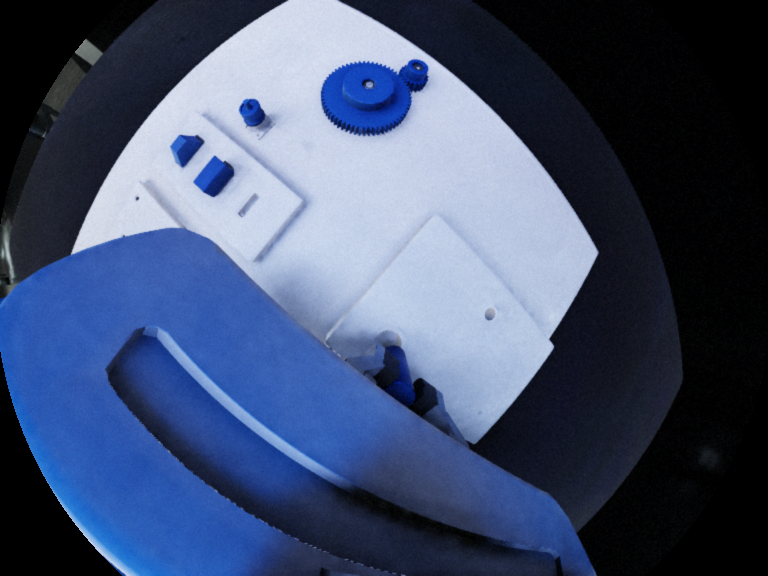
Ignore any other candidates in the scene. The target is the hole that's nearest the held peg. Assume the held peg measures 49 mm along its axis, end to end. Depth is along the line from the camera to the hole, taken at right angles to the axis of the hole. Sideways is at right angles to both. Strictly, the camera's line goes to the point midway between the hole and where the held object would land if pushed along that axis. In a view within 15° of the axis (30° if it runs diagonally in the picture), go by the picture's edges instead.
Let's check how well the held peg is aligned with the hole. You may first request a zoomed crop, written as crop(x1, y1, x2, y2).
crop(350, 300, 460, 410)
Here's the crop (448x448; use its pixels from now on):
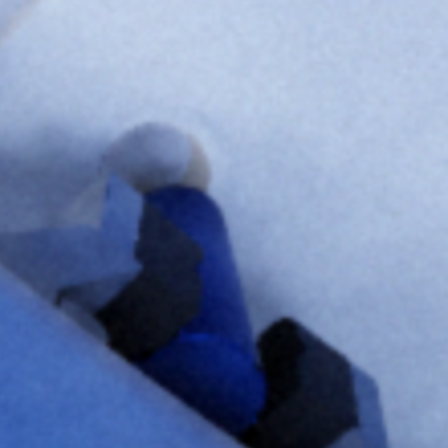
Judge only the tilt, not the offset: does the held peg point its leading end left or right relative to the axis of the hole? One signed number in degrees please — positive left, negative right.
-8.5
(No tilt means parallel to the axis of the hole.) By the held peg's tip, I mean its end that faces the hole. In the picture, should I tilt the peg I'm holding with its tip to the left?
Yes
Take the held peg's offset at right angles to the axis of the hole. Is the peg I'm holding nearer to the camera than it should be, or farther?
It's farther than it should be.
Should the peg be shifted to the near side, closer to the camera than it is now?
Yes
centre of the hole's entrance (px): (155, 177)
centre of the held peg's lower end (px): (174, 231)
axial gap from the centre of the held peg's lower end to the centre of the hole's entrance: 2.6 mm
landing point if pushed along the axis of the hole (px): (171, 225)
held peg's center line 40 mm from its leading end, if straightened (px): (243, 346)
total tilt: 9.1°
